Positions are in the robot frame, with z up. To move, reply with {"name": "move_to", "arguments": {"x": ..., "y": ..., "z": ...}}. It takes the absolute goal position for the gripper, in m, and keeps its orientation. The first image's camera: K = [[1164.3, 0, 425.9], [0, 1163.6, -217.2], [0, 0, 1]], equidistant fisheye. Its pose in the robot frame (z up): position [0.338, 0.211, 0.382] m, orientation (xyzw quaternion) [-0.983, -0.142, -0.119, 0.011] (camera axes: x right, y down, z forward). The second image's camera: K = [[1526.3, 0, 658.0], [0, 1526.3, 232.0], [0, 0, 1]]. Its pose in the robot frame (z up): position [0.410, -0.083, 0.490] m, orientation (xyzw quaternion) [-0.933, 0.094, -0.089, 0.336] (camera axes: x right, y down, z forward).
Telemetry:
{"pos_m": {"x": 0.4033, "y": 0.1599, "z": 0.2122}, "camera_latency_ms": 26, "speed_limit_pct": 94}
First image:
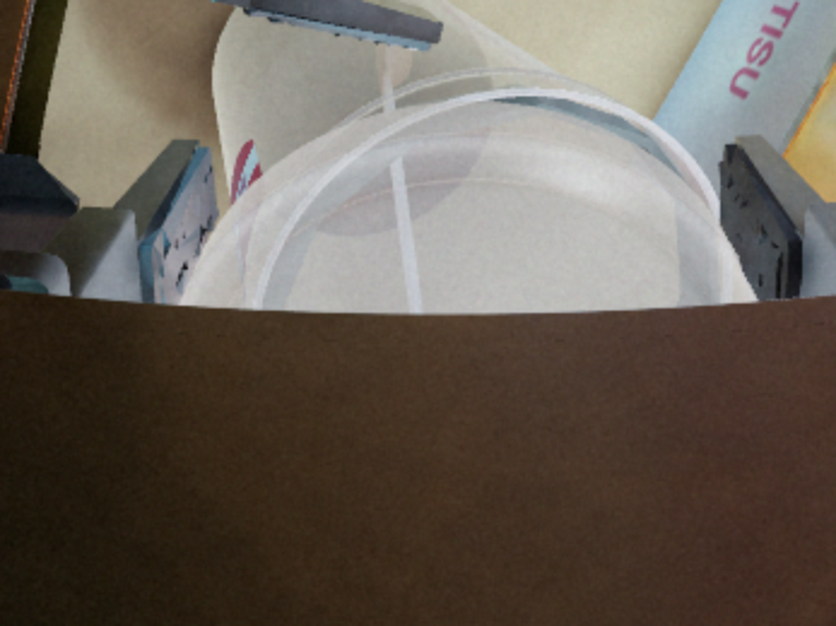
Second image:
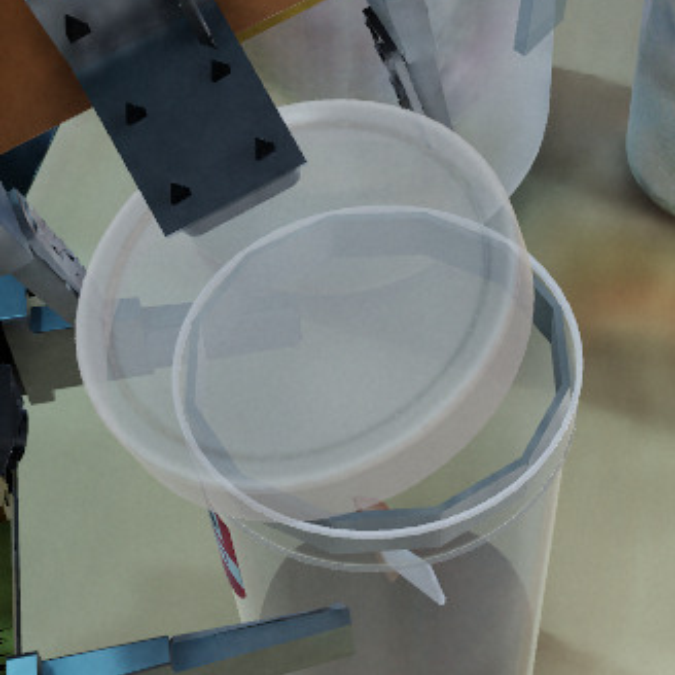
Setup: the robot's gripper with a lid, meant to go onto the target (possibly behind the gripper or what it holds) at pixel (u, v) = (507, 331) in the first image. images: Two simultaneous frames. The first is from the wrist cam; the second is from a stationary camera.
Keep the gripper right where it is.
{"name": "move_to", "arguments": {"x": 0.4033, "y": 0.1599, "z": 0.2122}}
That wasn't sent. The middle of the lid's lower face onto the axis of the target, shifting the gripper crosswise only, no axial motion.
{"name": "move_to", "arguments": {"x": 0.4163, "y": 0.1603, "z": 0.2122}}
